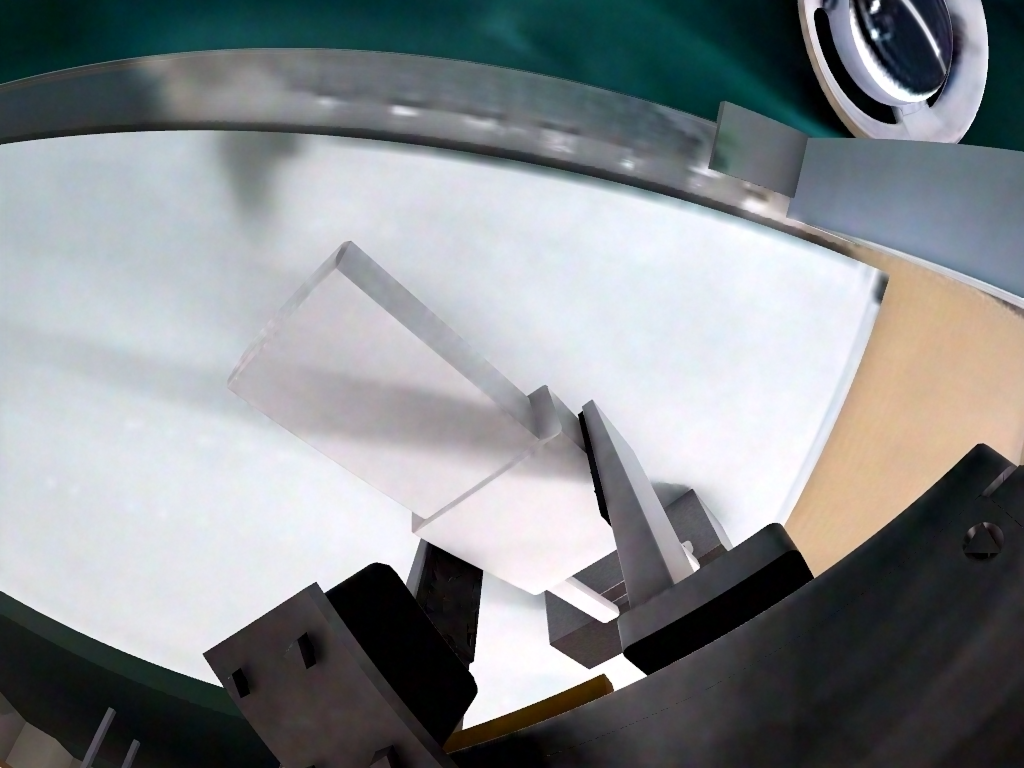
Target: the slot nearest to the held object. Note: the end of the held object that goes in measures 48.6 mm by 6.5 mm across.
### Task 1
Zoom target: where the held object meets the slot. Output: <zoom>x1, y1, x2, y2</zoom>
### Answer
<zoom>340, 288, 820, 768</zoom>
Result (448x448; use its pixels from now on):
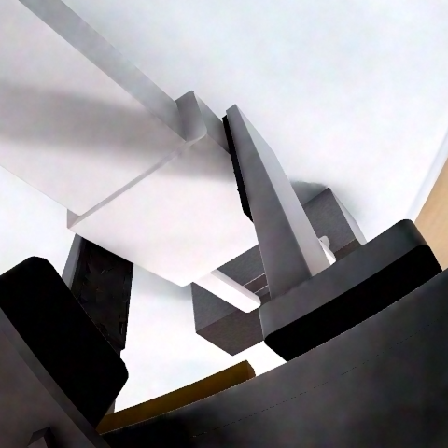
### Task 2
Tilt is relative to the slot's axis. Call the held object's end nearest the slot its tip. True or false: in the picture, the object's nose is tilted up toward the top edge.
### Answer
True
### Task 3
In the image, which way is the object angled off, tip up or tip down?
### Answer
Tip up
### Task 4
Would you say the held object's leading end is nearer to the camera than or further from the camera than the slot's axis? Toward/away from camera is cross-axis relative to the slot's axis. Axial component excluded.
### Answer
Nearer
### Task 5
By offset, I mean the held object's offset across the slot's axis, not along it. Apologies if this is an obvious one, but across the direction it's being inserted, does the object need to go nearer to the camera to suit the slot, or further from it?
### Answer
further
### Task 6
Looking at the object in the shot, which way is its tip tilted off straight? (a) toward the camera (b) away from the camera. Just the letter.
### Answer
b
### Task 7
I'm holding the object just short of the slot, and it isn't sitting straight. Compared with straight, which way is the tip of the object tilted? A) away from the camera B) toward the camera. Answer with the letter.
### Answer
A
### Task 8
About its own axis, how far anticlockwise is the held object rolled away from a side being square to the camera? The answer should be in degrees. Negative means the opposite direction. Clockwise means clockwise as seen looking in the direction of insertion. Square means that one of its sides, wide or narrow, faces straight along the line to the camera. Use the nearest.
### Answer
-28
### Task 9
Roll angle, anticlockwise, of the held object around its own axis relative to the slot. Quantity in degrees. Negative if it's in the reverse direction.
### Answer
0
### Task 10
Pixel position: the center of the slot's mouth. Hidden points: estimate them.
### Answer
(278, 271)
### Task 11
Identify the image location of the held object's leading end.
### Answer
(288, 283)
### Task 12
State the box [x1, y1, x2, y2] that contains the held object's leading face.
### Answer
[243, 250, 337, 314]
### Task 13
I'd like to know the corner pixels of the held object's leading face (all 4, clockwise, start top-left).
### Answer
(243, 303), (332, 250), (337, 261), (246, 314)
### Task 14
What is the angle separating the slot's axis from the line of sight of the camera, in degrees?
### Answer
45°
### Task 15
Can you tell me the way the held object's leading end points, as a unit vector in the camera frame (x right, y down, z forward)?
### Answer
[0.63, 0.59, 0.50]
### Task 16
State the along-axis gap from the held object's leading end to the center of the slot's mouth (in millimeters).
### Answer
1 mm
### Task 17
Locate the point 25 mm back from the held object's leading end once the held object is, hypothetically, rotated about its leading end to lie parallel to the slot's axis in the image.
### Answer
(259, 257)
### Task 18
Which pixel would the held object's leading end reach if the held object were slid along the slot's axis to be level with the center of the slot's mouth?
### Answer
(290, 285)
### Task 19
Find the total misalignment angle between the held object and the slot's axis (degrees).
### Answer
11°
